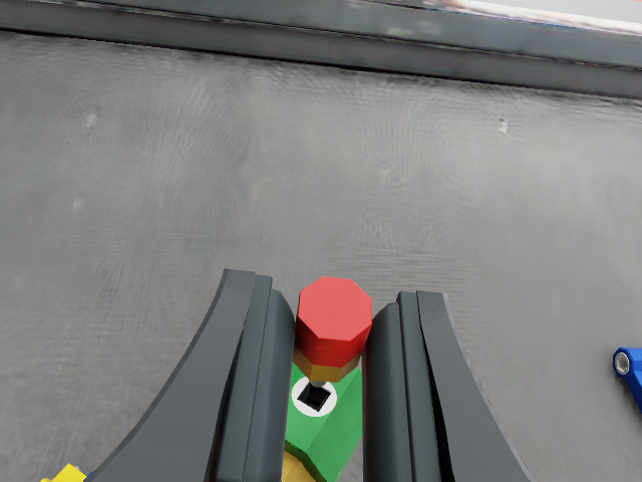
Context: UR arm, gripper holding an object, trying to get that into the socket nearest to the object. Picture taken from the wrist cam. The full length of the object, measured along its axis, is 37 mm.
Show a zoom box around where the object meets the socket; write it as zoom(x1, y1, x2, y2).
zoom(220, 250, 410, 440)
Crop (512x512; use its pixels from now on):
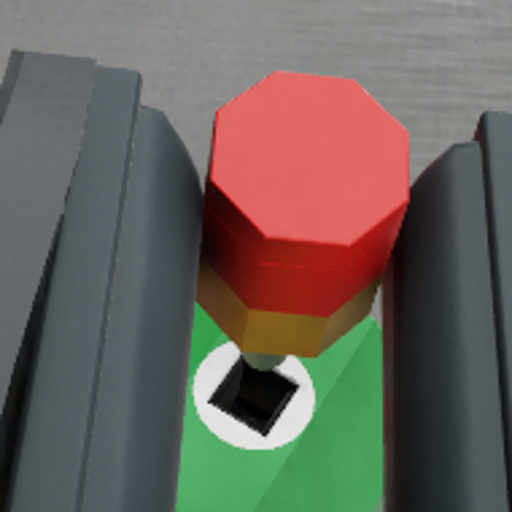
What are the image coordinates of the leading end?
(262, 354)
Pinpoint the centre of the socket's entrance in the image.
(254, 392)
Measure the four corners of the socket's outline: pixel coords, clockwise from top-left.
(244, 354), (296, 386), (265, 433), (211, 400)
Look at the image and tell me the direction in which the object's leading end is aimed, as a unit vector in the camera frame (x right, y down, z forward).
[-0.11, 0.63, 0.77]
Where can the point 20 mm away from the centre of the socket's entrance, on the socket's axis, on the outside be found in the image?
(280, 284)
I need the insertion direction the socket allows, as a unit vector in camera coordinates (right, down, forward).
[-0.14, 0.72, 0.68]
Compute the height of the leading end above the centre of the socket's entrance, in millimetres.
11.9
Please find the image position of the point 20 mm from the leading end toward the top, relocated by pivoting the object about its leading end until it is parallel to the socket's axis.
(291, 233)
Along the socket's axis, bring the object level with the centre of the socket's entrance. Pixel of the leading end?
(247, 416)
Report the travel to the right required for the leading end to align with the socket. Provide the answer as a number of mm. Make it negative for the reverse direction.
0.1
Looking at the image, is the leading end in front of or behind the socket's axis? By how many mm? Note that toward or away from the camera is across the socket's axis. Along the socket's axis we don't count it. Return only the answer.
2.9 mm in front
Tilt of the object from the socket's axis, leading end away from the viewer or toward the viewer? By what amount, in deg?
7° away
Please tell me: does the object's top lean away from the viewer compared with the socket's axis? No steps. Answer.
No
